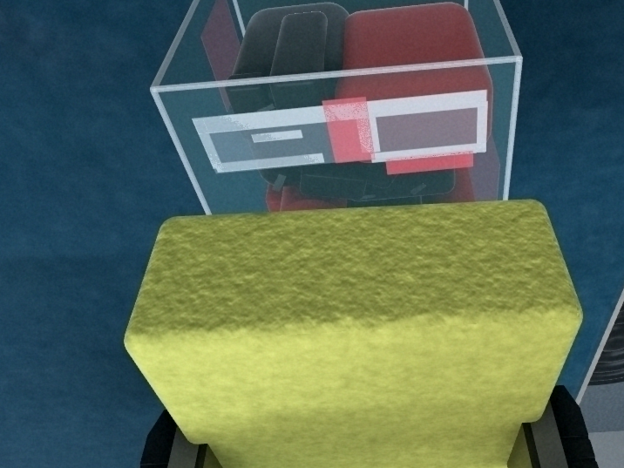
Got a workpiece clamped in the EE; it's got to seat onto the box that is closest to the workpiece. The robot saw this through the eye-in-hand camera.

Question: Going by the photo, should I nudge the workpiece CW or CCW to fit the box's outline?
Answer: Nudge it 4° CCW.
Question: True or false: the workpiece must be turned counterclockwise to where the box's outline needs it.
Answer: True
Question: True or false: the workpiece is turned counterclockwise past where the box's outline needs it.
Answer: False
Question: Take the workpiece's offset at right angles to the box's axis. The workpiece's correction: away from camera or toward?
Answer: Toward the camera.
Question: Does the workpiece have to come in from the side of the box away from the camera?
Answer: Yes
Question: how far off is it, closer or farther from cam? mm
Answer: farther, 5 mm
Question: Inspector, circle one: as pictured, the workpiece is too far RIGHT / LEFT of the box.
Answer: Right
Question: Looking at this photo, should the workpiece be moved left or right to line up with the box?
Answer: It should be moved left.
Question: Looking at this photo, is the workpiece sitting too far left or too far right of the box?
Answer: It's sitting too far right.
